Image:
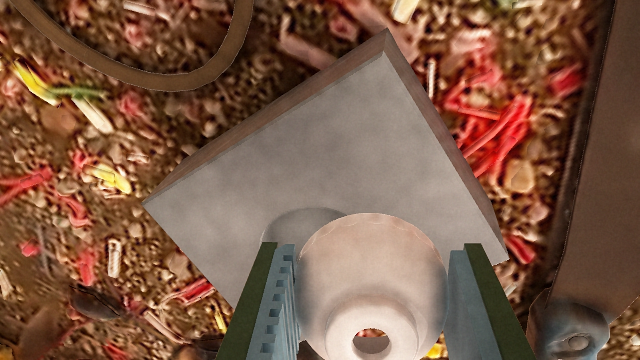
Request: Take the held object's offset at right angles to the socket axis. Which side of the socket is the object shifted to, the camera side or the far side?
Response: The camera side, 18.0 mm.
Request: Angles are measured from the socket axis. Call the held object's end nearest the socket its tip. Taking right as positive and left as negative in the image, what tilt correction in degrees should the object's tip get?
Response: 3°
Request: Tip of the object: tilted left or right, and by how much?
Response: Left by 3°
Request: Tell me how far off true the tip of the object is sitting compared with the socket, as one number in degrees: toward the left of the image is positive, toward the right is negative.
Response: 3°
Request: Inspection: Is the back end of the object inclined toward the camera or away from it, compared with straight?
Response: The back end is inclined 8° toward the camera.
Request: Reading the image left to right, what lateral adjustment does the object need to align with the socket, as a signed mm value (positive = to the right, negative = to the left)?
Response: -14.2 mm
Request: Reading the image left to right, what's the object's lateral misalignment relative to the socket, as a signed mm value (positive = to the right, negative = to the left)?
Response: +14.2 mm
